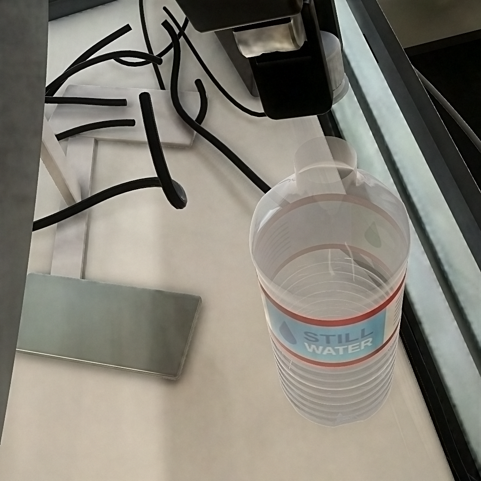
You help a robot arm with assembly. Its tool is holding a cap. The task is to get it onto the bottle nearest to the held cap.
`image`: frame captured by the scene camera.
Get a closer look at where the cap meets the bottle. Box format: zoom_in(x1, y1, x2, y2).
zoom_in(220, 0, 470, 250)
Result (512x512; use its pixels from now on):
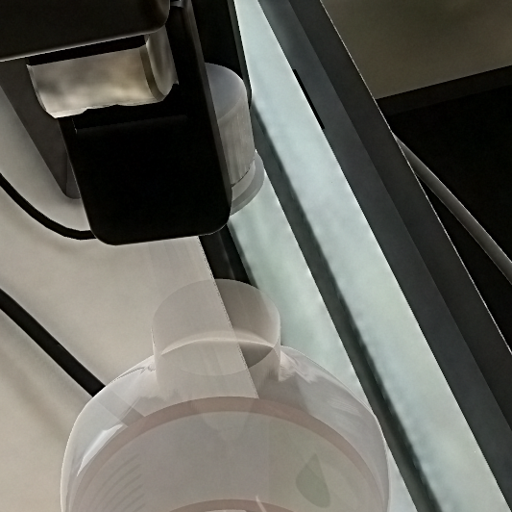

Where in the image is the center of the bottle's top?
(217, 371)

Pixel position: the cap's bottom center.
(181, 189)

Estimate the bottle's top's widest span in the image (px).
132

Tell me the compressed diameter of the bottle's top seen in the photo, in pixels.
100

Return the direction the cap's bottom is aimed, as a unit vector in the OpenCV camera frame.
[0.24, 0.72, 0.66]

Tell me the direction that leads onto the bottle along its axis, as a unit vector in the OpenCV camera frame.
[0.14, 0.57, 0.81]

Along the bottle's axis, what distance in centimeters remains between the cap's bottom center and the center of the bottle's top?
3.46 cm

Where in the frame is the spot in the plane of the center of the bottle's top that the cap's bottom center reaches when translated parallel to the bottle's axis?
(191, 329)

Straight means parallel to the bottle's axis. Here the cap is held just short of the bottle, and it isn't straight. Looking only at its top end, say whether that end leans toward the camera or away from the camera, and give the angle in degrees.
Away from the camera, 12°

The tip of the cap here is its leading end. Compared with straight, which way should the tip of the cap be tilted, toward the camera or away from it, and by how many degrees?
Away from the camera, 12°

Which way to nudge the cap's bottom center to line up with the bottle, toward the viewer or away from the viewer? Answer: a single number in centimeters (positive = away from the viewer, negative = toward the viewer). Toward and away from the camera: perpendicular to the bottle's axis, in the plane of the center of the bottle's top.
-1.04

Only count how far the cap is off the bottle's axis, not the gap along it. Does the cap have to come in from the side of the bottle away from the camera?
Yes

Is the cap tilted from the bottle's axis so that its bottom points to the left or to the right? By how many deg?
6° right

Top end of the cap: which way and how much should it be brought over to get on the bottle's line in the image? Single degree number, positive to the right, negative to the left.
6°
